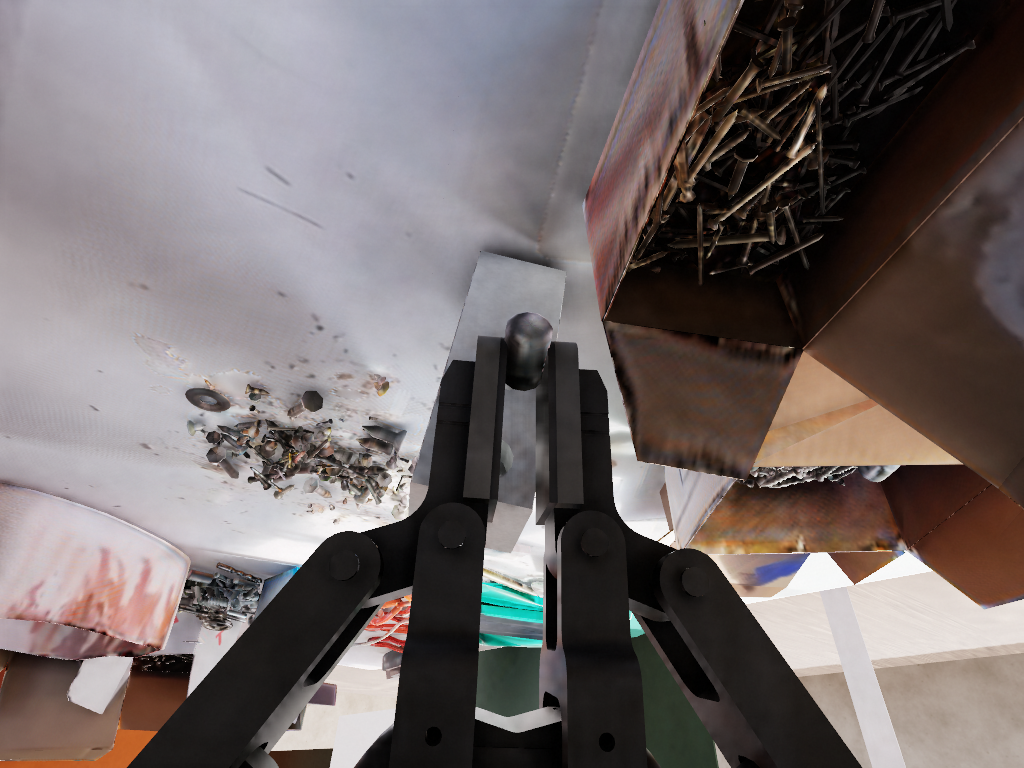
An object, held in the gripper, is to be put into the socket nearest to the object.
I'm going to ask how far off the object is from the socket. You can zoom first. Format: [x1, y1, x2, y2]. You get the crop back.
[370, 280, 620, 530]
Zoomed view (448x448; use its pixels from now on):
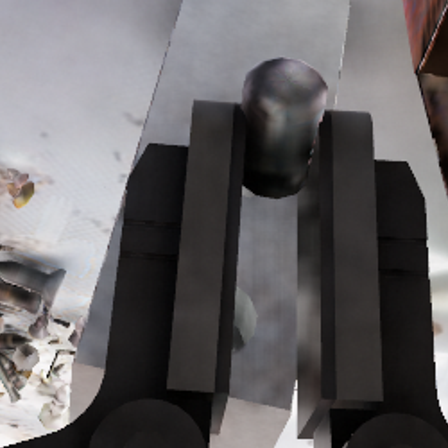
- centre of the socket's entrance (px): (215, 315)
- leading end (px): (272, 167)
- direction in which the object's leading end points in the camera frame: [-0.08, 0.58, 0.81]
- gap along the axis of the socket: 25.1 mm
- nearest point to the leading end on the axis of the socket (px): (242, 222)
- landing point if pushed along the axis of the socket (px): (241, 264)
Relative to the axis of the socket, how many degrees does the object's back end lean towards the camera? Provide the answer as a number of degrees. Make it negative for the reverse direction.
+1
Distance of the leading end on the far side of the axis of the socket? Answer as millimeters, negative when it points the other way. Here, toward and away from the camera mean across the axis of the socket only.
+9.8
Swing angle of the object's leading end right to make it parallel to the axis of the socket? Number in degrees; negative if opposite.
-5
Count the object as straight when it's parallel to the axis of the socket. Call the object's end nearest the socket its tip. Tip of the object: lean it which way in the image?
Left
